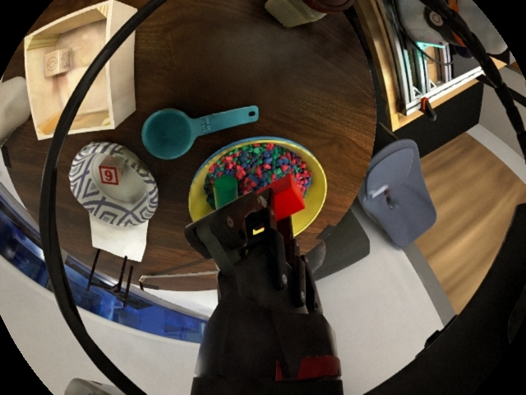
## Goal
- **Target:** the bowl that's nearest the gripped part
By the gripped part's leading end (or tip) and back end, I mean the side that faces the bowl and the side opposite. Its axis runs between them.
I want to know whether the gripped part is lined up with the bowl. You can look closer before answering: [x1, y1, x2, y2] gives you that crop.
[160, 0, 440, 280]
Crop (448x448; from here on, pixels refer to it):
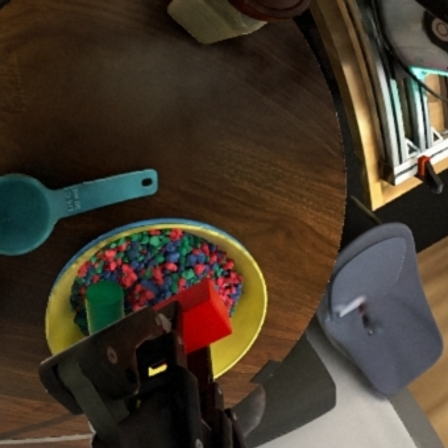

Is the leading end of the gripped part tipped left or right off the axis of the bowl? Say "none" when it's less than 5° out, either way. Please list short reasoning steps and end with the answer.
Leading end at (180, 313)
10 mm back along its center line: (180, 321)
If it were straight, that would be at (183, 322)
The difference has a component of 3.0 px left
At about 1.51 px/mm, that's 3.0 / 1.51 = 2.0 mm
Its back end leans asin(2.0 / 10) = 12° that way, so its leading end points right
So: right

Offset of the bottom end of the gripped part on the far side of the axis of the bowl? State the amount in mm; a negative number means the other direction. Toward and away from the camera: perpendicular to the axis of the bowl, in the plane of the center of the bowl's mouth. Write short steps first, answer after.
Leading end at (180, 313), bowl at (161, 329)
Gap along the axis ≈ 13.6 mm
Pushed straight in, it lands at (175, 300)
Its miss has a component of 23.5 px towards the camera
Scale that way ≈ 0.99 px/mm
Offset = 23.5 / 0.99 = 23.7 mm
So: -23.7

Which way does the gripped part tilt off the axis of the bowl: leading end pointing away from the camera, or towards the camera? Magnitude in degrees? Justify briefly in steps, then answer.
Leading end at (180, 313)
10 mm back along its center line: (180, 321)
If it were straight, that would be at (183, 322)
The difference has a component of 2.0 px towards the camera
At about 1.08 px/mm, that's 2.0 / 1.08 = 1.9 mm
Its back end leans asin(1.9 / 10) = 11° that way, so its leading end points away from the camera
So: 11° away

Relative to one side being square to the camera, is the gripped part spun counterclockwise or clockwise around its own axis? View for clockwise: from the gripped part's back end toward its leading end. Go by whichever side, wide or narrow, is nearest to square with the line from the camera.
counterclockwise

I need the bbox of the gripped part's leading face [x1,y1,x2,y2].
[132, 276, 228, 344]

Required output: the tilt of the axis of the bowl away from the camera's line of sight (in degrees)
45

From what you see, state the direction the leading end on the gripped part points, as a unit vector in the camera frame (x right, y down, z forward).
[0.05, -0.56, 0.83]

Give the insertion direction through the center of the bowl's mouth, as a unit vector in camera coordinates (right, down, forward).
[-0.18, -0.65, 0.74]
